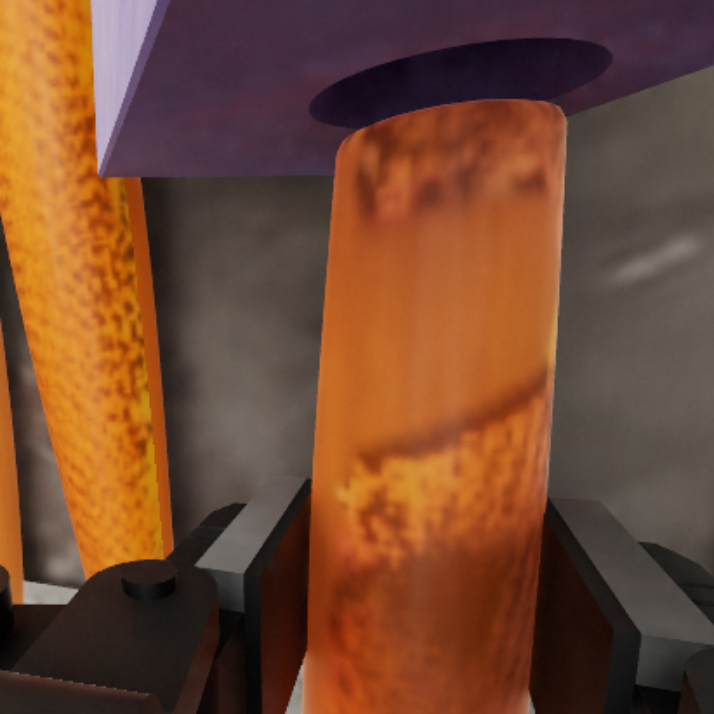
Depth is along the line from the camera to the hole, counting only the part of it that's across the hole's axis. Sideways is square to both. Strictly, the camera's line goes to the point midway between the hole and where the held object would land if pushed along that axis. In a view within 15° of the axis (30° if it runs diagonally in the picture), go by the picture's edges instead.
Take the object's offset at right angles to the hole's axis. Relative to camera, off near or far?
Far
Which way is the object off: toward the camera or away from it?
Away from the camera, 4 mm.
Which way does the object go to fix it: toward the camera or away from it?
Toward the camera, 4 mm.
